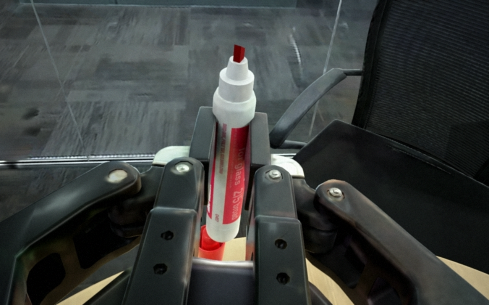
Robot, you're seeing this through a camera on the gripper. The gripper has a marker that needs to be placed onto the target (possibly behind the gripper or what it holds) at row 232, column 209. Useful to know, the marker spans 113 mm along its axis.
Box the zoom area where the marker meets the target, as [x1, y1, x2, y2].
[170, 170, 270, 270]
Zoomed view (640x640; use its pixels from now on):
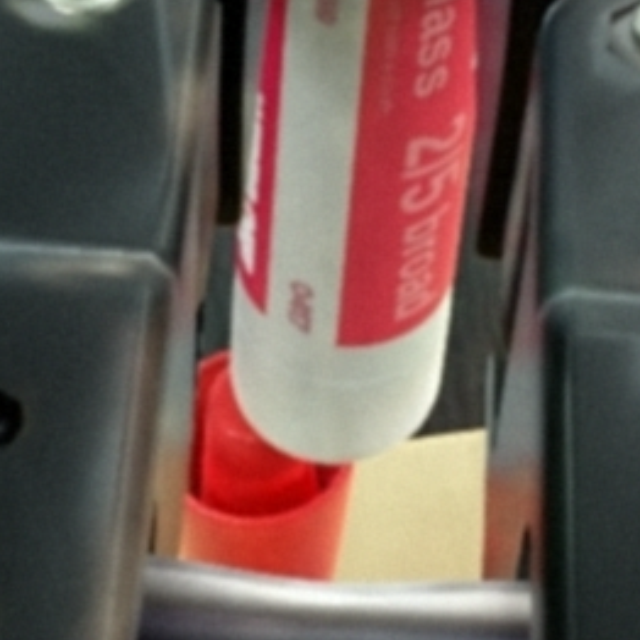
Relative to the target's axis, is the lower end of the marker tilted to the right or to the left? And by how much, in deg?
Left, 3 degrees
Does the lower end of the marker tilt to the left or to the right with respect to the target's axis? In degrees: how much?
Left, 3 degrees
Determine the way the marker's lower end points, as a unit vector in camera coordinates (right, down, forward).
[-0.10, 0.71, 0.69]
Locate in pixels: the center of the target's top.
(255, 398)
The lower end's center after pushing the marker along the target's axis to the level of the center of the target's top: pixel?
(334, 417)
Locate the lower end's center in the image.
(334, 376)
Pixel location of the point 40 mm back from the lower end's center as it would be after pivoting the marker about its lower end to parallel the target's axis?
(335, 68)
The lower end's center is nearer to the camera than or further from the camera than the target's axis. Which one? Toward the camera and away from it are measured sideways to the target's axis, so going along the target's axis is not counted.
Nearer
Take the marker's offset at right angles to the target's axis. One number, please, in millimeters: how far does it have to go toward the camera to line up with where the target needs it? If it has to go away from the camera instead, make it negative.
-2 mm
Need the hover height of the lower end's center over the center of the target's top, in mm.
6 mm
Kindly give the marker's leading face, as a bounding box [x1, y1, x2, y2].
[230, 291, 437, 467]
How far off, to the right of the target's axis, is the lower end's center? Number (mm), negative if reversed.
7
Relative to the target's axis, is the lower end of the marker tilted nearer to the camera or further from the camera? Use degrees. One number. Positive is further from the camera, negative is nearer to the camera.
1
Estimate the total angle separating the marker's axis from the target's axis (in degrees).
3 degrees
